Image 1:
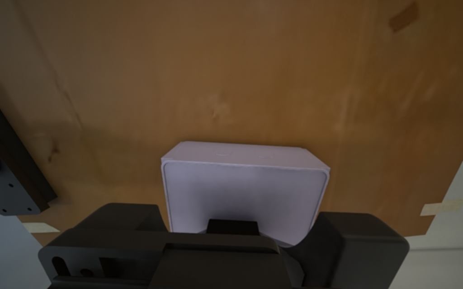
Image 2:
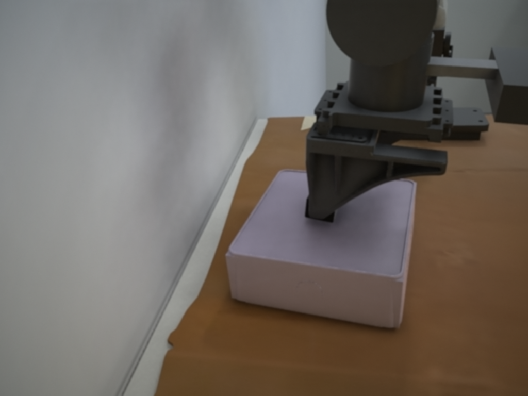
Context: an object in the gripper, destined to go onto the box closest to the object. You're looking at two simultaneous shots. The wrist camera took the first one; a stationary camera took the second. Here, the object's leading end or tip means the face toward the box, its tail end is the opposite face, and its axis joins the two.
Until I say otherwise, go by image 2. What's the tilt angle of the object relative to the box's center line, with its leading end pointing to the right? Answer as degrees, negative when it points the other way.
-7

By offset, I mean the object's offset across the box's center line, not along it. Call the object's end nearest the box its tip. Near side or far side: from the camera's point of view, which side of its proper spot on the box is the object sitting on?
Far side

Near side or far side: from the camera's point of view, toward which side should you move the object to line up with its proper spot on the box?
Near side

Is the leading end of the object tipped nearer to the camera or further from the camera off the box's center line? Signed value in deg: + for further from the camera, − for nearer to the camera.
+2

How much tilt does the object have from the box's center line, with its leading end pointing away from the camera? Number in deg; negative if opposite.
+2
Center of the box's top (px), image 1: (239,222)
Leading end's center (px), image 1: (232,229)
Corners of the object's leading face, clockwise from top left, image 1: (208,217), (257,220), (255,240), (209,238)
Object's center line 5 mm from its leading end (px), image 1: (232,233)
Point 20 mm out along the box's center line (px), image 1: (239,241)
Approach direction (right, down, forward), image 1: [0.04, -0.34, 0.94]
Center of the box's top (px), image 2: (329,213)
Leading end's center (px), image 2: (324,205)
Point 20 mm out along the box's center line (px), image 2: (329,194)
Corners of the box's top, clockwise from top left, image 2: (281,170), (414,181), (400,277), (228,252)
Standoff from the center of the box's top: 3 mm
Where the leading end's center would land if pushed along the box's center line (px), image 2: (324,209)
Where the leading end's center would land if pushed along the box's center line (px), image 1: (232,226)
